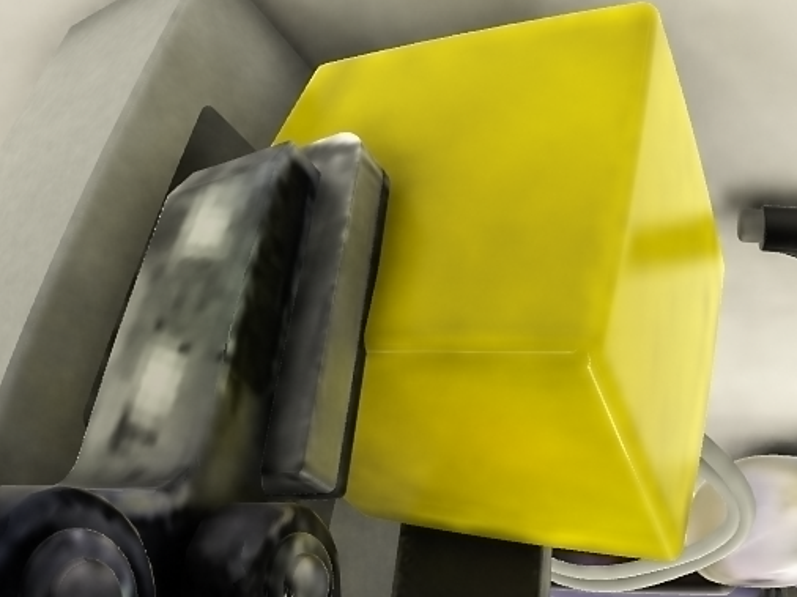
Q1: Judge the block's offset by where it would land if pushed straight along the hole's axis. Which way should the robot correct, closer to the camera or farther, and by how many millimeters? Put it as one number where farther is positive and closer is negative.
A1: -5 mm
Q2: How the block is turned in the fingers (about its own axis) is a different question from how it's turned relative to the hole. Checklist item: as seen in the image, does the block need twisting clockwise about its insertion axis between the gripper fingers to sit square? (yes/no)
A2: No
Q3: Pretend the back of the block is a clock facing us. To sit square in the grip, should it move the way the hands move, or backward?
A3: It should move backward, 6°.
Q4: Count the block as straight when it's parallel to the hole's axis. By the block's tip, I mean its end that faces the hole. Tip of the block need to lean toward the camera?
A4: Yes
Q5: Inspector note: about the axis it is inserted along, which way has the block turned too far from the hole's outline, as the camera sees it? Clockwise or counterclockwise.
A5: clockwise
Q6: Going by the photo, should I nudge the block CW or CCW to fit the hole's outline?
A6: Nudge it 7° CCW.
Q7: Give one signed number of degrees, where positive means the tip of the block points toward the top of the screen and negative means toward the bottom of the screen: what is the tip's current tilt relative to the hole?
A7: 5
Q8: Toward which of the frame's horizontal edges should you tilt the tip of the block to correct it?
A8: Toward the bottom edge
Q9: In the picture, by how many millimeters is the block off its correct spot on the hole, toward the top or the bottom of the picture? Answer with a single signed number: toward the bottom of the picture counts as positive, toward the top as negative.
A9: -5 mm
